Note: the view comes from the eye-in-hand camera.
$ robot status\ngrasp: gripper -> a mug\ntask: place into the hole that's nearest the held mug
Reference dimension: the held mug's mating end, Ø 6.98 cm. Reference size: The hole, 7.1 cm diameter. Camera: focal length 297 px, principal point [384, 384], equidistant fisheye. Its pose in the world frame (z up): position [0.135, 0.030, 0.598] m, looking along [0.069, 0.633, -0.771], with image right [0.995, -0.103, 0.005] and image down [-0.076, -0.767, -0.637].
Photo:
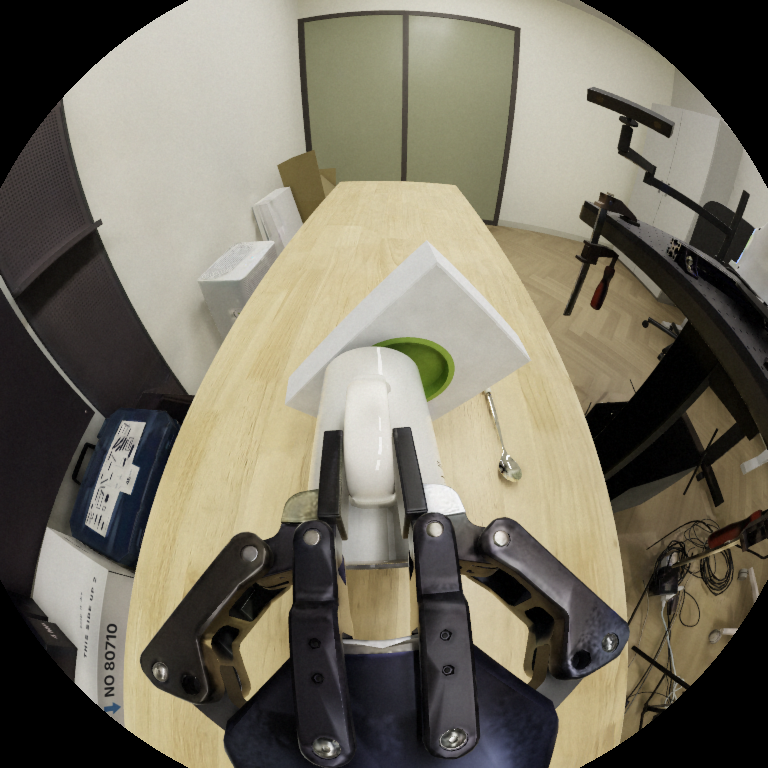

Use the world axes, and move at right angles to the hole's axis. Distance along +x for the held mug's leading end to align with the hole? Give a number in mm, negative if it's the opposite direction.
22.2

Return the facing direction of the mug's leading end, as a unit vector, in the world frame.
[0.05, 1.00, 0.04]

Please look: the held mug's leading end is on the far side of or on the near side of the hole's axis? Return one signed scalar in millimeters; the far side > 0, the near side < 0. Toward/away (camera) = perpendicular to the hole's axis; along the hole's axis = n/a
-6.1

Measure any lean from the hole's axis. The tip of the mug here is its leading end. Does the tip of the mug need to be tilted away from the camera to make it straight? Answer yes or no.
yes

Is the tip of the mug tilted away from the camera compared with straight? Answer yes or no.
no

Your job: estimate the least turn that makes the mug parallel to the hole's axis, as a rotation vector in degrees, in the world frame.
[-2, 0, 1]

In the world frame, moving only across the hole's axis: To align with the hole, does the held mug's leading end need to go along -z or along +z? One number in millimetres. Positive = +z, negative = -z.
-4.3

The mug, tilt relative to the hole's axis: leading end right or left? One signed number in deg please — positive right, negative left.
1

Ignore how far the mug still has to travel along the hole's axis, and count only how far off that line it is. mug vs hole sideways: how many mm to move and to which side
21.8 mm, right

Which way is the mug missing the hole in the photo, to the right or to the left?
It's missing it to the left.
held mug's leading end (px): [371, 378]
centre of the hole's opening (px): [401, 377]
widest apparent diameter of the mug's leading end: 94 px
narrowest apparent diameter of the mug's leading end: 59 px
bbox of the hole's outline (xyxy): [354, 342, 448, 405]
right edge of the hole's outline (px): [448, 372]
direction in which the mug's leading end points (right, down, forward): [-0.06, -0.80, 0.60]
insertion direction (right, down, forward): [-0.08, -0.77, 0.63]
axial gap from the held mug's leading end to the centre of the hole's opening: 2.2 mm
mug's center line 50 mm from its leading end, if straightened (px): [376, 439]
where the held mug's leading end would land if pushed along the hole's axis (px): [371, 375]
